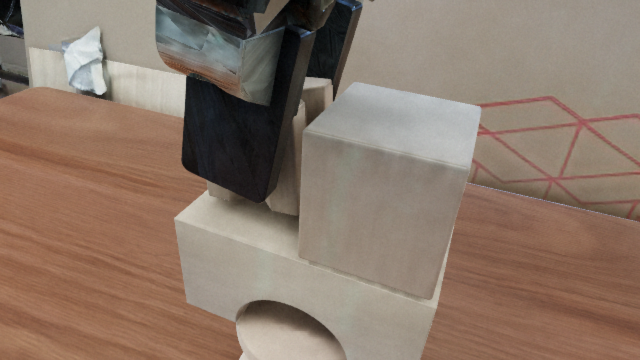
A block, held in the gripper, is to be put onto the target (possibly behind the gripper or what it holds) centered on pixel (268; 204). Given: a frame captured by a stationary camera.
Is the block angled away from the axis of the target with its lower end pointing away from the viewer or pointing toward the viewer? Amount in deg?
Toward, 3°

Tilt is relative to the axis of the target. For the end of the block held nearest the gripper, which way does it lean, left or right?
left

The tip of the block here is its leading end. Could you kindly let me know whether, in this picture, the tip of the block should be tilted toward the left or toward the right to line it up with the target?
The tip should be tilted toward the left.

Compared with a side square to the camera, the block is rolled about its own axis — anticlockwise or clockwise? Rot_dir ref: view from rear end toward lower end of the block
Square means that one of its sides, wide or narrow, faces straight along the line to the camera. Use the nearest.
Clockwise

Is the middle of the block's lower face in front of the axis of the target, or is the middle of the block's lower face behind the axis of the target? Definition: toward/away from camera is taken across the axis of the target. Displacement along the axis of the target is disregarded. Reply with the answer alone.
Behind

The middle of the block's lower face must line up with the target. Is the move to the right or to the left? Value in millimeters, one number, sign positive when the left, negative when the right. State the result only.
1

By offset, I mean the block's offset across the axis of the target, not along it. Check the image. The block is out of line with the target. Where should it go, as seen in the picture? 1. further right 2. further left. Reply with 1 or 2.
2
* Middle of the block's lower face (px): [274, 181]
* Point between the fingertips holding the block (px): [258, 152]
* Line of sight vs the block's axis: 59°
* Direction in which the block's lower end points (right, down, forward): [0.01, 0.86, 0.51]
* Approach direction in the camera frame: [-0.07, 0.83, 0.55]
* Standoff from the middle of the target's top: 2 mm
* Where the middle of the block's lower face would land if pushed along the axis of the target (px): [274, 189]
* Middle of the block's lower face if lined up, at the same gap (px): [268, 196]
